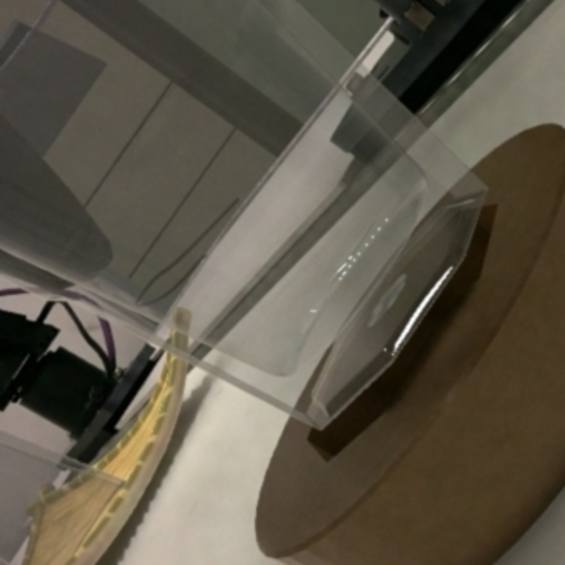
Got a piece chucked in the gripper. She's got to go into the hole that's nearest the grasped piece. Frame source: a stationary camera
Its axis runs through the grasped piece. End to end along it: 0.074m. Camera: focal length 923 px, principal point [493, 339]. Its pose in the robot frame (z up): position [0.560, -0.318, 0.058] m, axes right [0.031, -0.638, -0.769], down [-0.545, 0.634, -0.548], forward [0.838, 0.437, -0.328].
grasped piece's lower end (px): [393, 305]
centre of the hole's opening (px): [398, 326]
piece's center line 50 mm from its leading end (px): [123, 112]
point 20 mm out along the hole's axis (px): [299, 257]
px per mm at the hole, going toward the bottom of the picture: 5.9
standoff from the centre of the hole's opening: 3.3 mm
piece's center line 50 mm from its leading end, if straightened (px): [120, 114]
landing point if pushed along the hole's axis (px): [409, 316]
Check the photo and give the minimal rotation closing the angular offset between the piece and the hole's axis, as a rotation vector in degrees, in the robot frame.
[0, -2, 0]
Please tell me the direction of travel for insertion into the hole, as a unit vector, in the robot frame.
[0.00, 0.00, -1.00]
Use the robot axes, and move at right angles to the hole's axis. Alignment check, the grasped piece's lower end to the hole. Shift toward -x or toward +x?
+x
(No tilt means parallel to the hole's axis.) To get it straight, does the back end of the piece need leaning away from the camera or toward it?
Toward the camera
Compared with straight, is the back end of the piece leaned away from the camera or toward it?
Away from the camera
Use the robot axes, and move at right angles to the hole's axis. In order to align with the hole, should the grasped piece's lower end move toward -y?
no
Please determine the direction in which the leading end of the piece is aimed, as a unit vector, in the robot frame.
[-0.03, 0.00, -1.00]
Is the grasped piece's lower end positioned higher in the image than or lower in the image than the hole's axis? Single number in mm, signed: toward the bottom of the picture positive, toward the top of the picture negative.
-2.4
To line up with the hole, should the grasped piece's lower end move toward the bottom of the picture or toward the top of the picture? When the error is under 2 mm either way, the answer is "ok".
down
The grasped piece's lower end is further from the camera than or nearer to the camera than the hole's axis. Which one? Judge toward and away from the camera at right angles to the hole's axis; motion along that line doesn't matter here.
nearer
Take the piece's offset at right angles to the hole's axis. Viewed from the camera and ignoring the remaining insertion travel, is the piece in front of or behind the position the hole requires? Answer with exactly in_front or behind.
in_front
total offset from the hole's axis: 3.4 mm
